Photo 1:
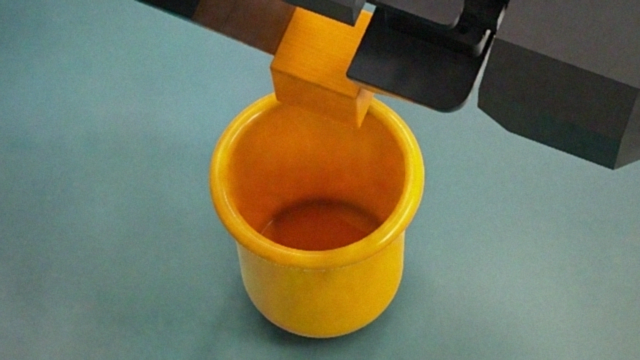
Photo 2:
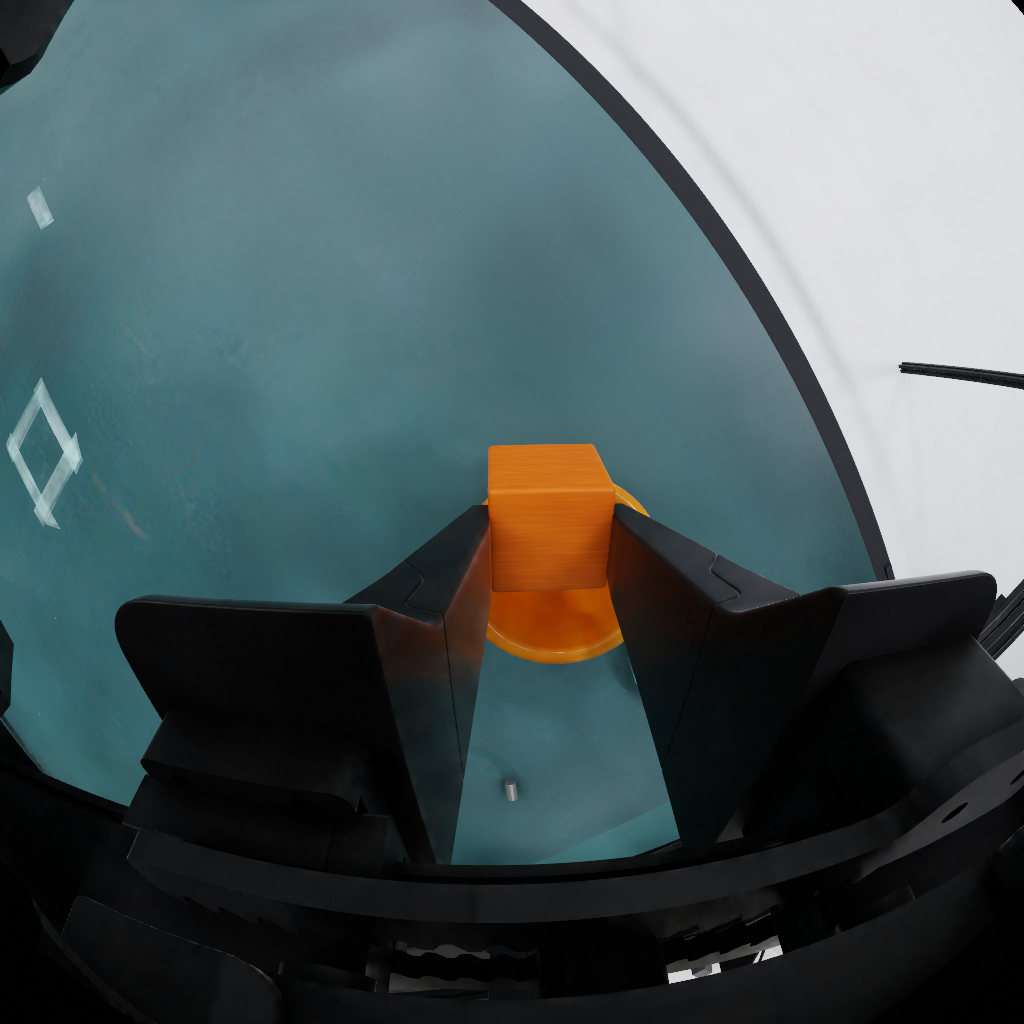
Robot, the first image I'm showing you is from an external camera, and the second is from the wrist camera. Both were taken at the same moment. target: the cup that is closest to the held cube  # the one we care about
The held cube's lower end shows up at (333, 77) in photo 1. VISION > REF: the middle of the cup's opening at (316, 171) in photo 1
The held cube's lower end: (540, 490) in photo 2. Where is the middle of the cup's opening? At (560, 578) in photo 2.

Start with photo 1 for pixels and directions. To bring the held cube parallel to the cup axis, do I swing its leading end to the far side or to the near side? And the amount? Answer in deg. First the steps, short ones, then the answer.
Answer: If it were straight, the held cube would be seen about 34° from end-on
It's seen about 22° from end-on
Its tail end leans 34 - 22 = 12° to the near side, so its leading end points to the far side
So: Near side, 12°
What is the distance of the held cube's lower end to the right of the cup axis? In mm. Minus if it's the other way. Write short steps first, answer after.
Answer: Leading end at (333, 77), cup at (316, 171)
Gap along the axis ≈ 6.4 mm
Pushed straight in, it lands at (334, 89)
Its miss has a component of 22.1 px right
Scale that way ≈ 3.53 px/mm
Offset = 22.1 / 3.53 = 6.3 mm
So: +6.3
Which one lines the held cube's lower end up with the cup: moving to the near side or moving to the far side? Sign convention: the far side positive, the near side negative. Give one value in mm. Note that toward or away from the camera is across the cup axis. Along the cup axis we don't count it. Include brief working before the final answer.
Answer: Photo 1: leading end at (333, 77), cup at (316, 171)
Photo 2: leading end at (540, 490), cup at (560, 578)
Let g be the gap along the axis, d the offset away from photo 1's camera, and s the offset to the right in photo 1
s ≈ 6.3 mm
In photo 1 it looks 26.2 mm out along the axis: 0.52 g + 0.86 d - 0.01 s = 26.2
In photo 2 it looks -22.3 mm out along the axis: 0.42 g - 0.87 d - 0.26 s = -22.3
Solving: g = 6.2 mm, d = 26.8 mm
So: -26.8
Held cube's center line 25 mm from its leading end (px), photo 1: (329, 43)
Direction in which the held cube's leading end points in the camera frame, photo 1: [0.05, 0.32, 0.95]
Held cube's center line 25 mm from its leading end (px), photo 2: (551, 543)
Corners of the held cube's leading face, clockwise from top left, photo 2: (488, 444), (593, 442), (587, 531), (491, 534)
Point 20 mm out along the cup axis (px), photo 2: (565, 612)
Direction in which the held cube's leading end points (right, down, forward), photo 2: [-0.04, -0.48, 0.88]
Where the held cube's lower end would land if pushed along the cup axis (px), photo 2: (540, 484)
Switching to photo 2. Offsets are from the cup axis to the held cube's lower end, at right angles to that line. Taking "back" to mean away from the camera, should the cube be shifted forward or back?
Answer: back
